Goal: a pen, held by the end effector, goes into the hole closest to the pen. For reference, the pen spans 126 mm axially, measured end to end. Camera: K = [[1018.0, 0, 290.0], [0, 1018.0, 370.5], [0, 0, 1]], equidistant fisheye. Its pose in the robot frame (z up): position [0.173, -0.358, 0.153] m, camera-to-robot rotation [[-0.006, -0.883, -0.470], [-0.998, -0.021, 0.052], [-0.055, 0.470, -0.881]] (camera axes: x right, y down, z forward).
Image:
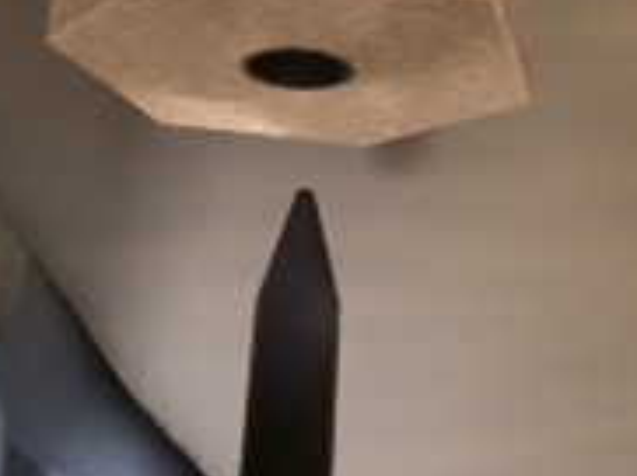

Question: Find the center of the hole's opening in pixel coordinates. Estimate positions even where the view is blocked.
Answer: (297, 69)
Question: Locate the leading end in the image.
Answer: (305, 191)
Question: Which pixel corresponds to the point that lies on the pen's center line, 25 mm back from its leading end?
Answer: (289, 420)
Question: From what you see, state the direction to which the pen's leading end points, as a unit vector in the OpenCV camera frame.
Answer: [0.07, -0.97, 0.24]
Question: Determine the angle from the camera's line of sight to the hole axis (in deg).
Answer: 67.8 deg
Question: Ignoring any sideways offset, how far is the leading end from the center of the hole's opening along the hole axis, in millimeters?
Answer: 14.0 mm
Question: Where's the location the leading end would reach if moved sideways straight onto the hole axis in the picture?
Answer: (289, 190)
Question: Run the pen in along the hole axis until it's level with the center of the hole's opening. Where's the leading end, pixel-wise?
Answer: (312, 71)
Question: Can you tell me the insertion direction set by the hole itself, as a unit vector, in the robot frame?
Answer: [0.83, -0.04, -0.55]
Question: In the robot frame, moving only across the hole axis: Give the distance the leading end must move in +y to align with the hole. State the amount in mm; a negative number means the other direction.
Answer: 1.7
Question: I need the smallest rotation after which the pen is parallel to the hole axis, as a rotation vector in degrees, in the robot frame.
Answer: [0, -8, 0]
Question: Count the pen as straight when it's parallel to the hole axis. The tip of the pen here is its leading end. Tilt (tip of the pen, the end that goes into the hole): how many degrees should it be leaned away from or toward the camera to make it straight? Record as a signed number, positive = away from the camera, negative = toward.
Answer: -8.5°
